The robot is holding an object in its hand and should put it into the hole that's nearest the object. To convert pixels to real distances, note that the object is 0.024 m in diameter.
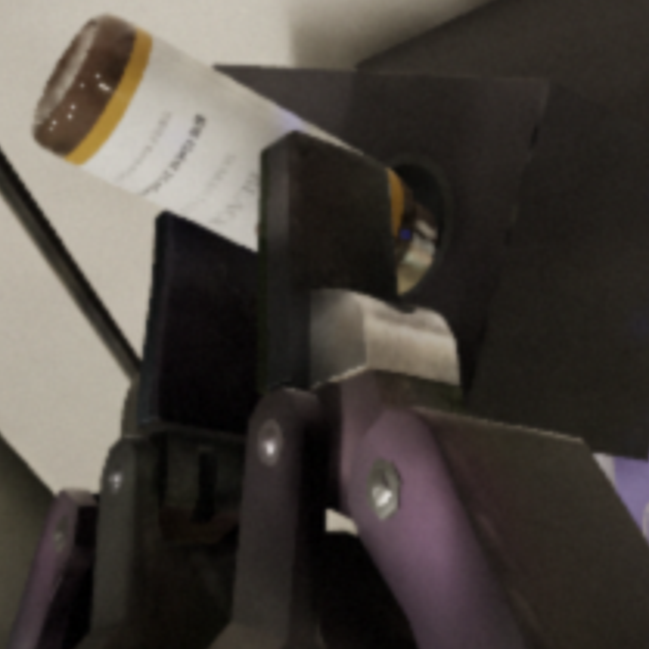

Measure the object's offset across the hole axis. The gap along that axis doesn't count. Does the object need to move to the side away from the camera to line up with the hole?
Yes
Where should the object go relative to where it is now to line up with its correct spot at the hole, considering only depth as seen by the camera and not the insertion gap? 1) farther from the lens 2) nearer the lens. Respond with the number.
1
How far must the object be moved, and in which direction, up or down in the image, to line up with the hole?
4 mm up
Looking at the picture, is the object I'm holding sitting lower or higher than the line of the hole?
lower
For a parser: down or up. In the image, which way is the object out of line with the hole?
down
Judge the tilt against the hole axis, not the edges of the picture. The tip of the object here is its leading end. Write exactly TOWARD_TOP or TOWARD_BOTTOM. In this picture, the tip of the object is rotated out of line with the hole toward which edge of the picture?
TOWARD_BOTTOM
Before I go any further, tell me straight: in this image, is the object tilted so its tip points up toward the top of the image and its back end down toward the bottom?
No
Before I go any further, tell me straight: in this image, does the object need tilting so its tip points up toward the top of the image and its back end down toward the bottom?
Yes
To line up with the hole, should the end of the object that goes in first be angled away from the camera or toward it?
away
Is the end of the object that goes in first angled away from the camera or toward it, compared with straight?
toward
